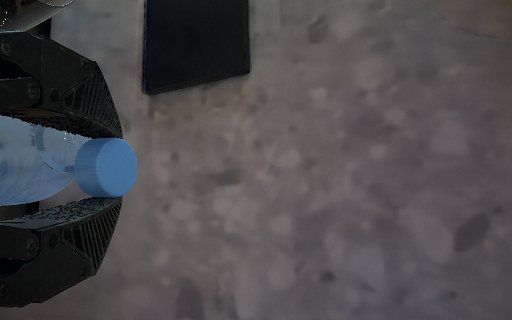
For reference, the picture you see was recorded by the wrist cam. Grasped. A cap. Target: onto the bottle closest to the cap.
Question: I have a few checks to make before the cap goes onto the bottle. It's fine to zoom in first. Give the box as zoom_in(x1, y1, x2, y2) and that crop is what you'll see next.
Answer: zoom_in(0, 100, 170, 270)
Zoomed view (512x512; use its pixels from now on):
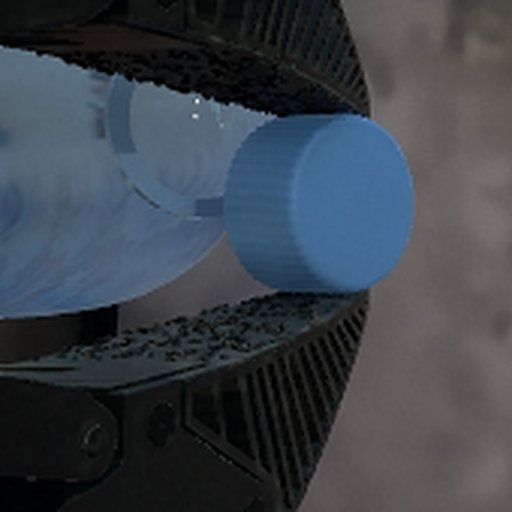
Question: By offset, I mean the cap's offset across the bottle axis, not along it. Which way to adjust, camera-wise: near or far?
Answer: Near.
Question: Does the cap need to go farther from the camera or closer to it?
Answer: Closer to the camera, by 3 mm.
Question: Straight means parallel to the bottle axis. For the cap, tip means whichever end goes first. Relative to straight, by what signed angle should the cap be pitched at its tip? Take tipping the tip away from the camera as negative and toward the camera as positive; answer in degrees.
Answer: -3°
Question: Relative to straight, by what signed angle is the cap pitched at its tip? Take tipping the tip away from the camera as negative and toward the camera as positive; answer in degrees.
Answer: +3°
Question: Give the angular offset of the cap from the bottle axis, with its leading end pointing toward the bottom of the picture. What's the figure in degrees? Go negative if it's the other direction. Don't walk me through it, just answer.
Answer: -6
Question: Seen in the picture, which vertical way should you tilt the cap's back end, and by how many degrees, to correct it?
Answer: Up, 6°
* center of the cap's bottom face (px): [294, 204]
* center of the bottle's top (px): [238, 118]
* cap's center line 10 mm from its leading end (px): [340, 203]
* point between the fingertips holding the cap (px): [337, 203]
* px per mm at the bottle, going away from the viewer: 4.9
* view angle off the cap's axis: 46°
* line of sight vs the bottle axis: 41°
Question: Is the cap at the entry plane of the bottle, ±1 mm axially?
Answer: no
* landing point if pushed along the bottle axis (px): [271, 207]
